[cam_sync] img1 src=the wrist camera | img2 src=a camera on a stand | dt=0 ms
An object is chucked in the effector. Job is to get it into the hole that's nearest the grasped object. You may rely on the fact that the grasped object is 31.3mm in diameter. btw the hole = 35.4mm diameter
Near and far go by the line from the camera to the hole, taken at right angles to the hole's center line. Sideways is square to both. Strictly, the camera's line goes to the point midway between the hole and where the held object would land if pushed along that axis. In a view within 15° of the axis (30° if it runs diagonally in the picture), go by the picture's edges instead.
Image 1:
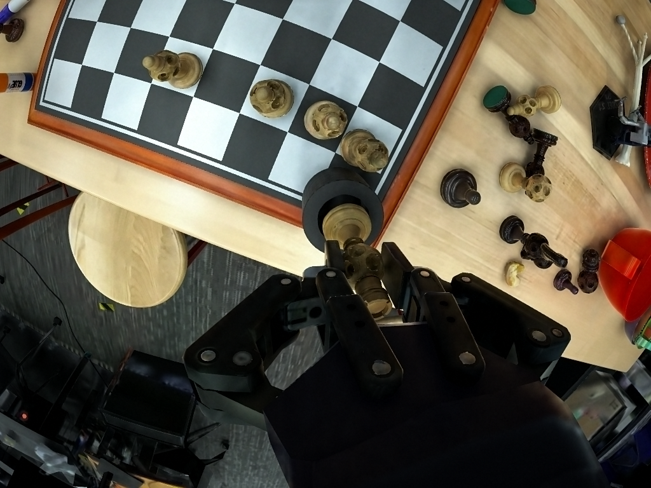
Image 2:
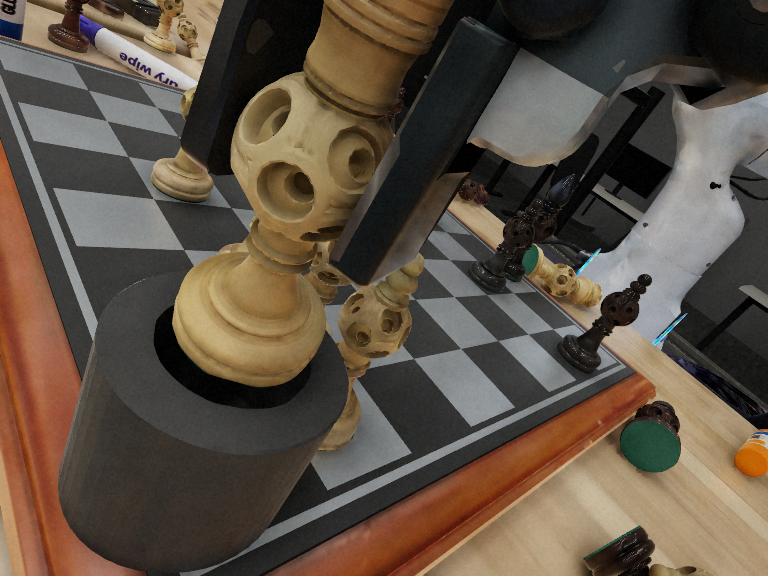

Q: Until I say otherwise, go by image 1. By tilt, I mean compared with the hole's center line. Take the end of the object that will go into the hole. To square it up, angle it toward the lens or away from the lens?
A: Away from the lens
